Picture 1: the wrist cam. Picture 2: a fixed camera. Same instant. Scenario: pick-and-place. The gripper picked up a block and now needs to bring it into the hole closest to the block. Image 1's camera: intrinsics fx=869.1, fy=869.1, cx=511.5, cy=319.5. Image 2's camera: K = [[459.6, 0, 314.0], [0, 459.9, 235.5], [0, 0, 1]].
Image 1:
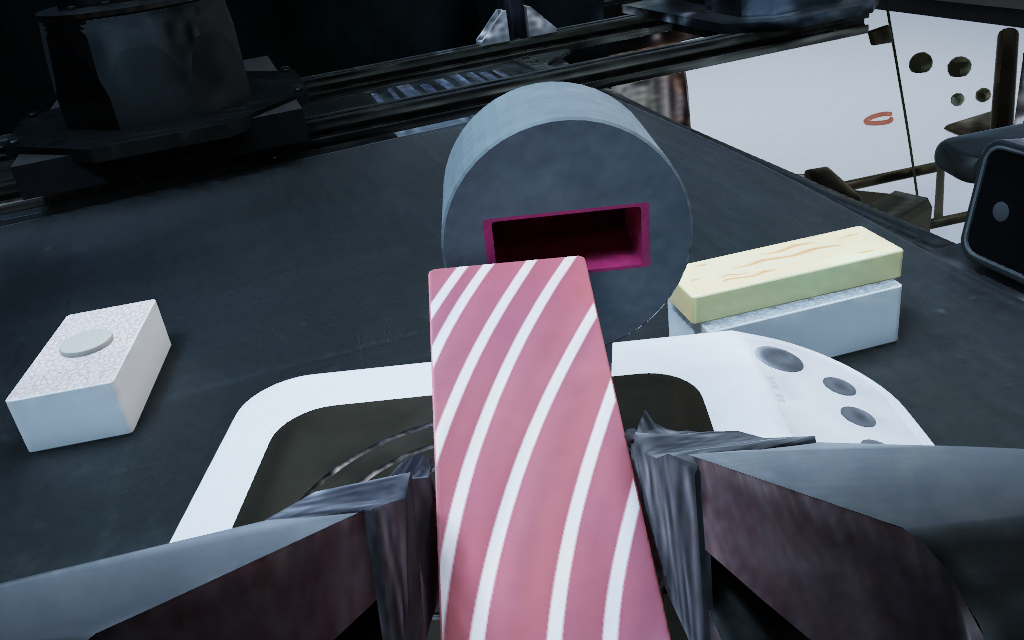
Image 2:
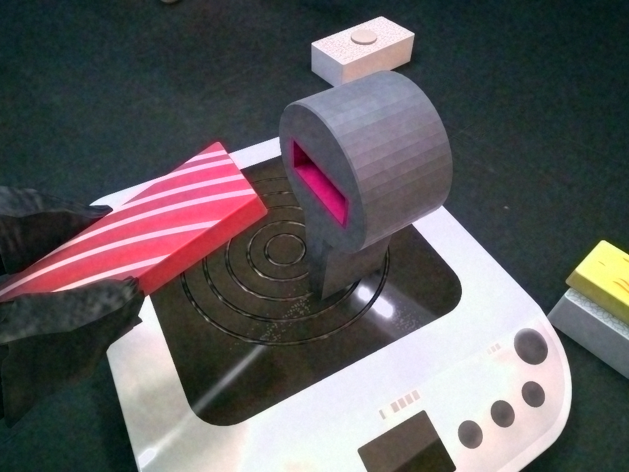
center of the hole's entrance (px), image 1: [568, 243]
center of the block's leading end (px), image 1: [507, 282]
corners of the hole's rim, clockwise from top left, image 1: [491, 222], [640, 206], [642, 264], [497, 279]
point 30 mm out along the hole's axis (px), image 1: [590, 317]
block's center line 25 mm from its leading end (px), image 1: [522, 396]
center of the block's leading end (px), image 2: [244, 175]
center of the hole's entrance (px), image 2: [317, 182]
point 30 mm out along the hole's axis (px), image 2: [222, 224]
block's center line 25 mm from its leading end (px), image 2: [170, 225]
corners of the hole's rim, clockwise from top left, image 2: [293, 139], [345, 198], [342, 225], [294, 167]
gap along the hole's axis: 17.5 mm
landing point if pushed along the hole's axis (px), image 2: [296, 153]
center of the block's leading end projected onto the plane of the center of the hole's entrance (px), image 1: [502, 242]
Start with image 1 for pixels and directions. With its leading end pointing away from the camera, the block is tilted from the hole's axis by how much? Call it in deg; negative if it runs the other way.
-17
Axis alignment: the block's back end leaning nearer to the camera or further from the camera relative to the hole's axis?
further
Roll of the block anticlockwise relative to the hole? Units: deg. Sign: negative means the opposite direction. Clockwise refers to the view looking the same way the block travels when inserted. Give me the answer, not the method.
-1
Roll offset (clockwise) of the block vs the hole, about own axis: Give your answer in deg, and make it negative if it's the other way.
1
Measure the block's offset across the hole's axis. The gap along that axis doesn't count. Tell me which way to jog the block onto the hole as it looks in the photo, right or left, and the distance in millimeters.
Right, 11.5 millimeters
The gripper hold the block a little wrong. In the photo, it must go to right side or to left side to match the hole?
Right side
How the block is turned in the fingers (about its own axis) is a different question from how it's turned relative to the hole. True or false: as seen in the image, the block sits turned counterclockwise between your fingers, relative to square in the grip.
False
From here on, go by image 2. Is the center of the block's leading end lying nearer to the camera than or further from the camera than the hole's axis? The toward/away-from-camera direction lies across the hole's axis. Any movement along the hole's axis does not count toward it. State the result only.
further
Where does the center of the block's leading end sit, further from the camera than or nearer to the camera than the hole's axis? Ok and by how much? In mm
6.6 mm further
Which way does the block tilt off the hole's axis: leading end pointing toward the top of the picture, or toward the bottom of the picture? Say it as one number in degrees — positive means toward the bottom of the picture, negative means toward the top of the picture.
-11
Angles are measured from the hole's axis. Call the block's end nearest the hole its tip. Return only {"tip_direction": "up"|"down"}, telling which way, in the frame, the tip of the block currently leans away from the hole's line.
{"tip_direction": "up"}
